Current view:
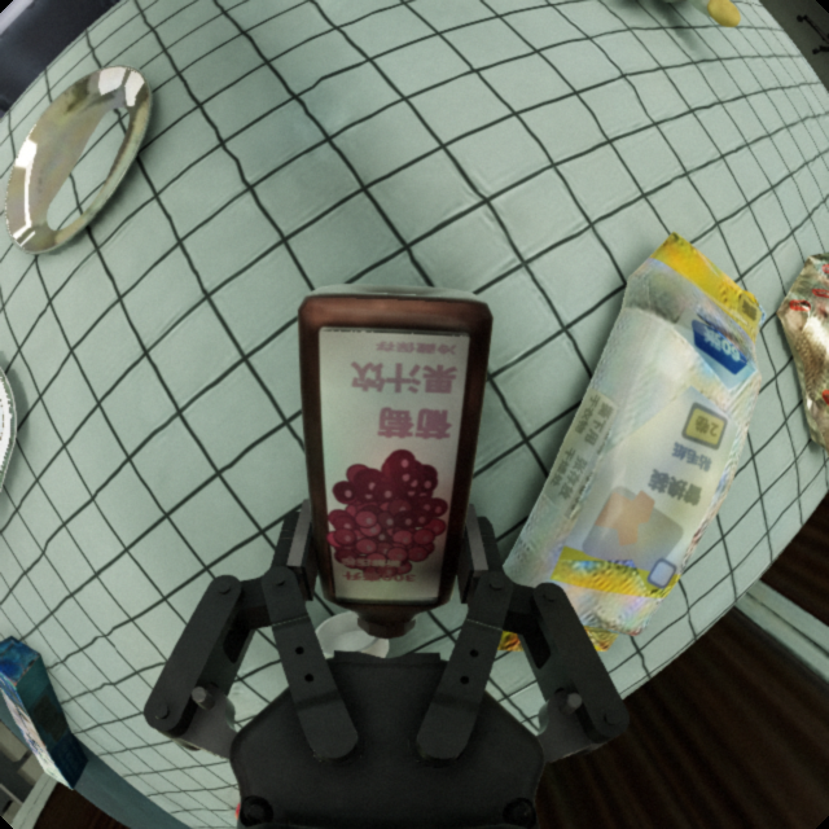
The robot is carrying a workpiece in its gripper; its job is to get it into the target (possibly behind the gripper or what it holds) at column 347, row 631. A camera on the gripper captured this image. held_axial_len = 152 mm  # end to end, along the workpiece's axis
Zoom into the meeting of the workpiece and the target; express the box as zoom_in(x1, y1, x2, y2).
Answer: zoom_in(240, 340, 560, 660)
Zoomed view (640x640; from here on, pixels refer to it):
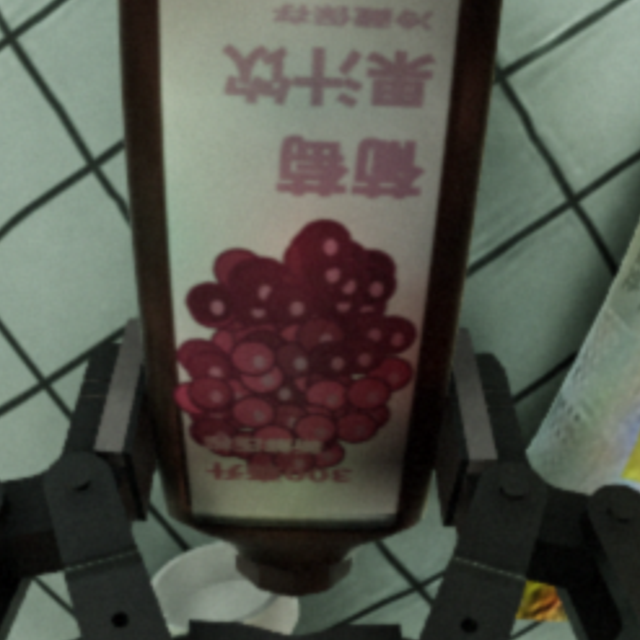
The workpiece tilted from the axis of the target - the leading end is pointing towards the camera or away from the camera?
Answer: Away
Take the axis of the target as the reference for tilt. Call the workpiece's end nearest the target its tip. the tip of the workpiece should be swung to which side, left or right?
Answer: right
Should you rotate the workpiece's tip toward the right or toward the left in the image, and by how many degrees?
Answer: Toward the right, 8.3°
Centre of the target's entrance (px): (216, 582)
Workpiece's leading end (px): (293, 547)
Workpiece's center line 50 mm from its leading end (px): (296, 405)
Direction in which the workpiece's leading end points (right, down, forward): [-0.05, 0.91, 0.41]
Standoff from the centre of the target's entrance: 6 mm
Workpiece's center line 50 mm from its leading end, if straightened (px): (247, 374)
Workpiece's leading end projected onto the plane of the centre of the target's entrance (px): (299, 566)
